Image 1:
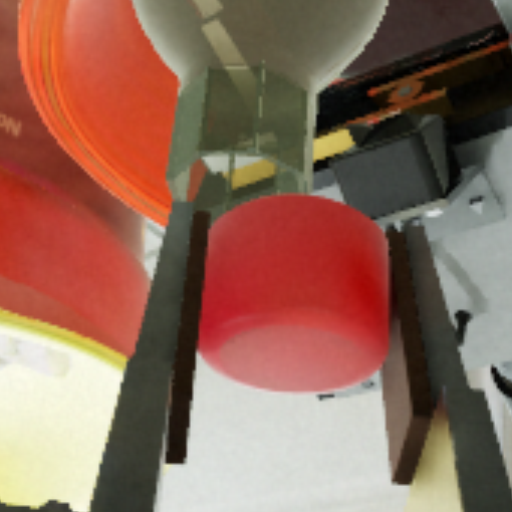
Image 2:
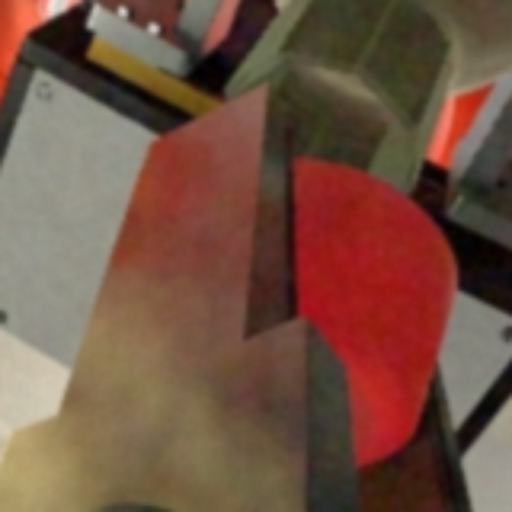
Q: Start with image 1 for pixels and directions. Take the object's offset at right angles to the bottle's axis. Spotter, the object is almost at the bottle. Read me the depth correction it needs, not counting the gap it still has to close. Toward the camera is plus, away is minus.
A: +2.0 mm
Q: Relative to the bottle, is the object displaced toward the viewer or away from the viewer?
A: Away from the viewer
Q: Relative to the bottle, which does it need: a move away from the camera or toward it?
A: toward
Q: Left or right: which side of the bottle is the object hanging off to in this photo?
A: right
